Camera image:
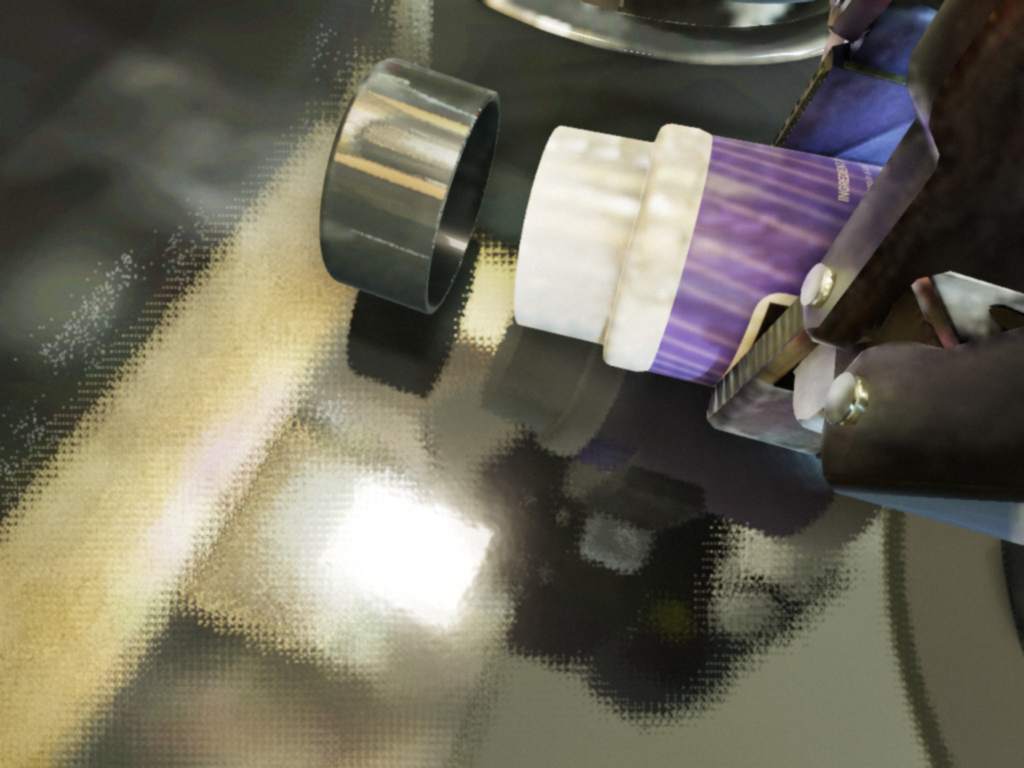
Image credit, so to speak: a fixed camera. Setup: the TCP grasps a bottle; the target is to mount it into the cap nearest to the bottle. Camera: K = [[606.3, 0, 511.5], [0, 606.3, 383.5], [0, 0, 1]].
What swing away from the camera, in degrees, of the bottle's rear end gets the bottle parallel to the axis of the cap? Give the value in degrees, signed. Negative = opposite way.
7
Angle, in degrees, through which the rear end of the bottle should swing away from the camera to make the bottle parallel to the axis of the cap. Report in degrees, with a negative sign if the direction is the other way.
7
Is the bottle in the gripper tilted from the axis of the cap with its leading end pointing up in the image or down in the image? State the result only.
Down
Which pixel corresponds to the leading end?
(539, 229)
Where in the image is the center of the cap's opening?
(464, 209)
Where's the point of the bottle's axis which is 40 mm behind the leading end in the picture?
(745, 274)
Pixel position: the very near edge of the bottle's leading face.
(522, 224)
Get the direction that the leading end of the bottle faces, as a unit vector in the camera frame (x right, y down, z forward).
[-0.96, -0.25, 0.14]
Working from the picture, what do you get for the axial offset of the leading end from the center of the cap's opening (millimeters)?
15.6 mm
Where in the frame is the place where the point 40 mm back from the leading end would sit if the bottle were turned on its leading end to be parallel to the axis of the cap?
(730, 296)
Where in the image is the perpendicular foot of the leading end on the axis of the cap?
(537, 235)
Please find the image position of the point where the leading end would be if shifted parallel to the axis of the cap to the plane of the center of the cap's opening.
(464, 202)
